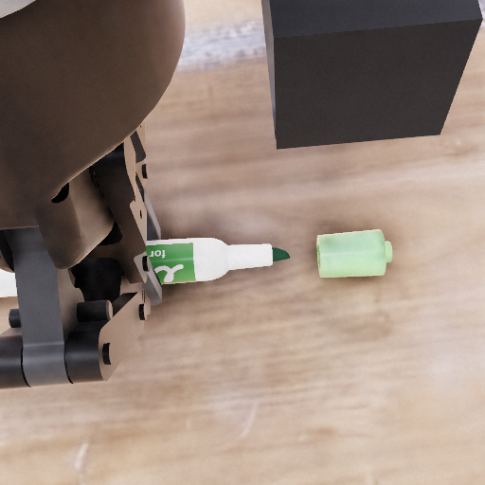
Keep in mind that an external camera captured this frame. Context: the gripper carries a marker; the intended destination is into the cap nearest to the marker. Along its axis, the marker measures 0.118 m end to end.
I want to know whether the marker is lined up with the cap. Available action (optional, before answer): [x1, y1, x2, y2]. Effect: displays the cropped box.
[170, 180, 330, 340]
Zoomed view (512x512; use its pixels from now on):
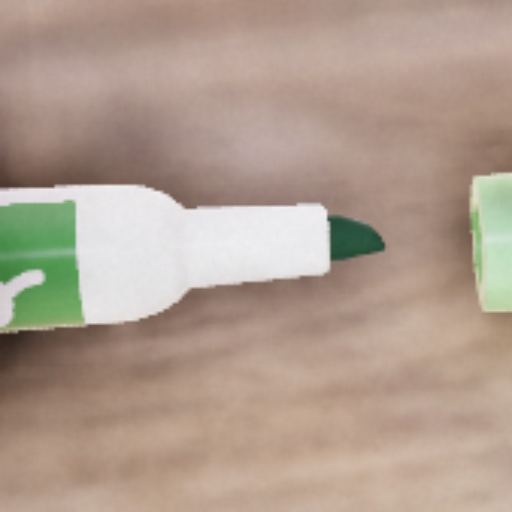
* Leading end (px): (384, 239)
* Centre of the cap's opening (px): (478, 244)
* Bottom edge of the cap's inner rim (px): (481, 286)
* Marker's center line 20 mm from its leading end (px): (212, 251)
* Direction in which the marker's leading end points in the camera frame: [1.00, -0.07, -0.01]
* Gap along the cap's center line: 0.0107 m
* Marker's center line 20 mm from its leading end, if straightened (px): (212, 251)
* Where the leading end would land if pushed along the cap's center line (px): (477, 233)
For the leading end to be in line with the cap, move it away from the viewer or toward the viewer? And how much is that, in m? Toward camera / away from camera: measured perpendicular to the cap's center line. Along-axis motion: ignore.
Unclear from this view: probably between 0.0040 m toward and 0.0130 m away. A closer look or another angle would help.
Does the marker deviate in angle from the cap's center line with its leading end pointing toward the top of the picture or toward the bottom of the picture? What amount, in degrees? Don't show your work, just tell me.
0 degrees
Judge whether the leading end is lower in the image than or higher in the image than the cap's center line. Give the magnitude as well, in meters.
0.0013 m higher
